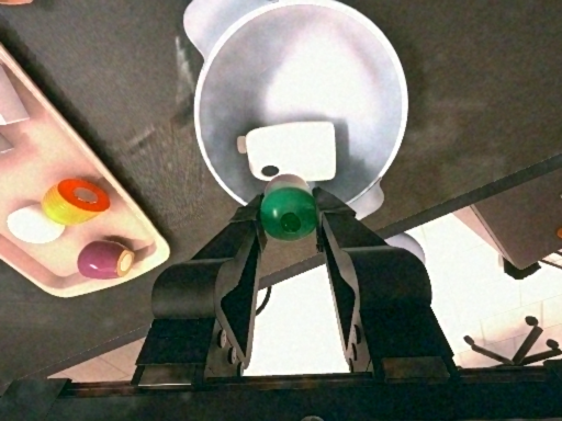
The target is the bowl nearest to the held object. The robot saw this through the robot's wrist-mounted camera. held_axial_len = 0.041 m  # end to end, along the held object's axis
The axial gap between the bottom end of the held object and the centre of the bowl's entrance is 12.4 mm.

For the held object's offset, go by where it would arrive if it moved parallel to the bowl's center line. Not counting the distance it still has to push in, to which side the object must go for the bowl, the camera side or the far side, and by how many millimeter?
To the camera side, 32.0 mm.
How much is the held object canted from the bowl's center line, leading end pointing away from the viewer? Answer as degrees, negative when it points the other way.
5
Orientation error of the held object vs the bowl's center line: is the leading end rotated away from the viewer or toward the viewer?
Away
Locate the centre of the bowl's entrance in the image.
(301, 130)
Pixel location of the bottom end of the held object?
(287, 194)
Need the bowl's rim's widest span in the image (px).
212 px
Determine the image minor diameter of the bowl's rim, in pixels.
200 px
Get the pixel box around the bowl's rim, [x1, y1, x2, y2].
[200, 5, 402, 215]
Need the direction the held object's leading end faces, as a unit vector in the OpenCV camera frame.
[-0.01, -0.43, 0.90]
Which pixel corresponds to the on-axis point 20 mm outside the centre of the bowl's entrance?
(305, 139)
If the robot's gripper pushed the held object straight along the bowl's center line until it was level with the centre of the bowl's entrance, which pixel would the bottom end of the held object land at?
(286, 186)
